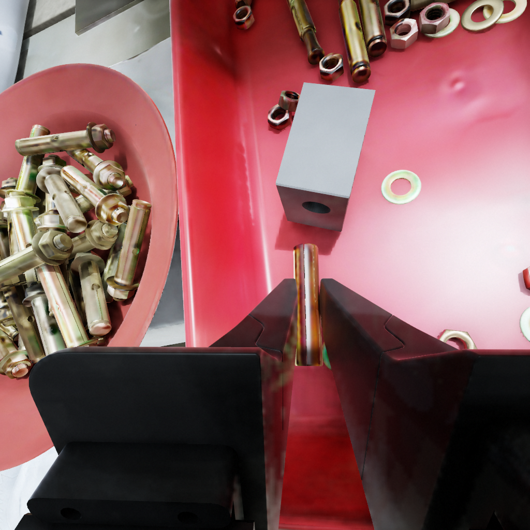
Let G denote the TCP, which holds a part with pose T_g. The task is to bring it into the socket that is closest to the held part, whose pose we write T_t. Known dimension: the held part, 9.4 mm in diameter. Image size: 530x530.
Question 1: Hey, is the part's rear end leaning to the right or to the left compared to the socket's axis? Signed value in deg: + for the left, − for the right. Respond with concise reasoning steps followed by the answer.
Leading end at (305, 247)
30 mm back along its center line: (307, 328)
If it were straight, that would be at (285, 325)
The difference has a component of 21.9 px to the right
At about 2.84 px/mm, that's 21.9 / 2.84 = 7.7 mm
Its rear end leans asin(7.7 / 30) = 15° that way, so its leading end points to the left
Answer: -15

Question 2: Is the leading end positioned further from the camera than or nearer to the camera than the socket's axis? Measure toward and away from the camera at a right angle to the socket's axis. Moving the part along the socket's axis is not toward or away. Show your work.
Leading end at (305, 247), socket at (316, 207)
Gap along the axis ≈ 17.1 mm
Pushed straight in, it lands at (316, 205)
Its miss has a component of 2.2 px nearer to the camera
Scale that way ≈ 0.92 px/mm
Offset = 2.2 / 0.92 = 2.4 mm
Answer: Nearer

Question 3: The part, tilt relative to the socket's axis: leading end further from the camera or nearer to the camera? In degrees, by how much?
Further, 9 deg

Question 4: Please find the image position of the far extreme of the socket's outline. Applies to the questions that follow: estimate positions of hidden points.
(314, 212)
